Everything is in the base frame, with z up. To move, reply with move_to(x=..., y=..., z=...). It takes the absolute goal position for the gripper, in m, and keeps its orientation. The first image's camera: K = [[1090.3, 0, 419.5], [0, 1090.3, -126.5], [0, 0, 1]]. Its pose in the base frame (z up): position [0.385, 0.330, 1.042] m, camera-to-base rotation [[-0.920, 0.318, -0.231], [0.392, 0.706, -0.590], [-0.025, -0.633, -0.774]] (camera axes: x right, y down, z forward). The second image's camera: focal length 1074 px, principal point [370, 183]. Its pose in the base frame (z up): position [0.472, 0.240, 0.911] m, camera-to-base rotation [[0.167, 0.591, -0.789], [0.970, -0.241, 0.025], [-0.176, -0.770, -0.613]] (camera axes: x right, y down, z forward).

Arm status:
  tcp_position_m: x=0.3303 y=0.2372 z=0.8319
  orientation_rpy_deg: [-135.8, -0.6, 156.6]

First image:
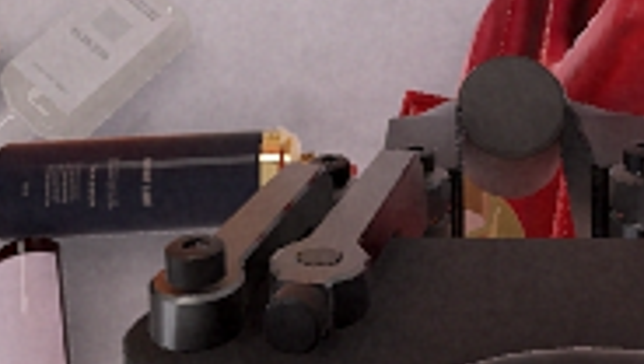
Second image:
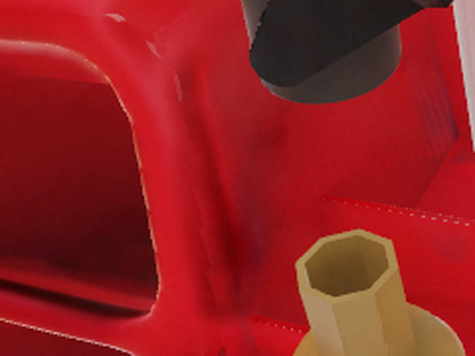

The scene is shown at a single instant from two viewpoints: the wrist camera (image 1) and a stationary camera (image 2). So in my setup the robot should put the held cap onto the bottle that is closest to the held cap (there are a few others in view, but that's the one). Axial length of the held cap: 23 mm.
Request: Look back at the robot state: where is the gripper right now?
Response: x=0.3303 y=0.2372 z=0.8319
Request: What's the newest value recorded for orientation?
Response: [-135.8, -0.6, 156.6]
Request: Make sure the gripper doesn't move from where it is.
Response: move_to(x=0.3303, y=0.2372, z=0.8319)
